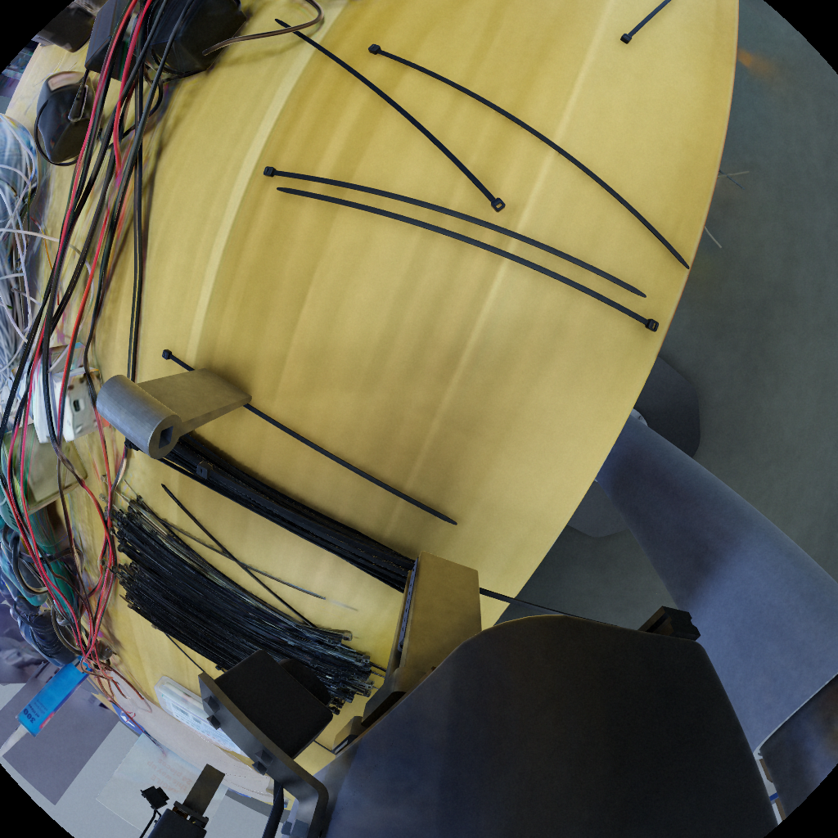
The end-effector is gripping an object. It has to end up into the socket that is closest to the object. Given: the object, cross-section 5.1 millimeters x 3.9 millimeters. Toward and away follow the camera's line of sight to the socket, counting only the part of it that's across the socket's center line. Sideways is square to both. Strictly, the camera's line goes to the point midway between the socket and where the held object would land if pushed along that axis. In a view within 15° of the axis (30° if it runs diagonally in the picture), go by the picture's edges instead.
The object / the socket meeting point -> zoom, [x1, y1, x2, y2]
[110, 370, 250, 510]
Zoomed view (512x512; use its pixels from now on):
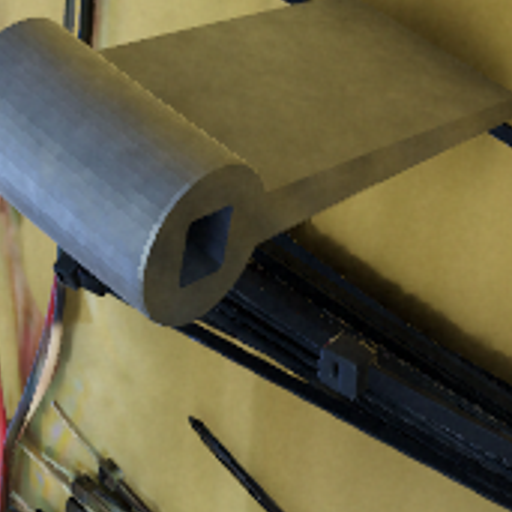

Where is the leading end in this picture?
(328, 355)

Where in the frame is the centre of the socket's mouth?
(205, 246)

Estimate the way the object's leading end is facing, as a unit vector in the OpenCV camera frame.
[-0.92, -0.40, -0.03]

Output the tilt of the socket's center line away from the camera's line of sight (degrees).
58.3

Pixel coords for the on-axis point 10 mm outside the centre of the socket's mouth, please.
(267, 292)

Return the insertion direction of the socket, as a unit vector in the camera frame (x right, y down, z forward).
[-0.88, -0.47, -0.01]

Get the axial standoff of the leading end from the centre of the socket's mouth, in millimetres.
17.8

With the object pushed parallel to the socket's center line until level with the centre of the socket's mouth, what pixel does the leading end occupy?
(216, 274)

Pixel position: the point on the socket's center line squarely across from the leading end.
(319, 329)

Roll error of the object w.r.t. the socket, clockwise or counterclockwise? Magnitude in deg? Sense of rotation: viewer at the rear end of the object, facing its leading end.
Unclear from this view: somewhere between 18.0° clockwise and 12.0° counterclockwise. A closer look or another angle would help.

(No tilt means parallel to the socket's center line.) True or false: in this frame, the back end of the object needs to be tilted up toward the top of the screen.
False

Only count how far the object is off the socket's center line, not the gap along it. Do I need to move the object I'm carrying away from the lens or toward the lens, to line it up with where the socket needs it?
I need to move it toward the lens.

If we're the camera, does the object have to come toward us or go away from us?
toward us
